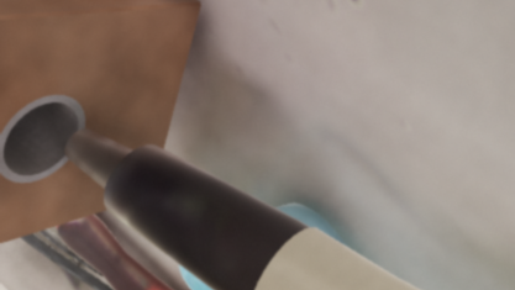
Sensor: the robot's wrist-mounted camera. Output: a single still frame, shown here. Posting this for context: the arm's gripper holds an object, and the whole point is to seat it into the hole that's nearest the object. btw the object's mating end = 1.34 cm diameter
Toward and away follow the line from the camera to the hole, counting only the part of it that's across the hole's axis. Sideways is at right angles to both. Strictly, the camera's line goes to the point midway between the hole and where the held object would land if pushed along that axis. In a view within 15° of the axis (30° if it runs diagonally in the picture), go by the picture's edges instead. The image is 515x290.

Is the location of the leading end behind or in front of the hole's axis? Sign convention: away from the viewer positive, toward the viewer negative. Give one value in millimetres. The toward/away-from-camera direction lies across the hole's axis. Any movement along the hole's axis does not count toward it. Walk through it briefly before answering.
Leading end at (79, 144), hole at (42, 139)
Gap along the axis ≈ 4.8 mm
Pushed straight in, it lands at (60, 130)
Its miss has a component of 8.0 px away from the viewer
Scale that way ≈ 4.08 px/mm
Offset = 8.0 / 4.08 = 2.0 mm
Final answer: 2.0

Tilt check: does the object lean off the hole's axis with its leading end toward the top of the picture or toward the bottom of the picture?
Down

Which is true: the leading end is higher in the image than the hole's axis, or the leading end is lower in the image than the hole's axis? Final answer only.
Higher

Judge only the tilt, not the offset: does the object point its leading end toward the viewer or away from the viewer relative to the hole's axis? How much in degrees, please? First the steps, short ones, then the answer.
Leading end at (79, 144)
30 mm back along its center line: (214, 229)
If it were straight, that would be at (207, 235)
The difference has a component of 1.8 px away from the viewer
At about 3.1 px/mm, that's 1.8 / 3.1 = 0.6 mm
Its tail end leans asin(0.6 / 30) = 1° that way, so its leading end points toward the viewer
Final answer: 1° toward

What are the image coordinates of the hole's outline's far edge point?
(65, 155)

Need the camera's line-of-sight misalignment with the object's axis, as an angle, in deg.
53

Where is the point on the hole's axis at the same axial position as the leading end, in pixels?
(61, 153)
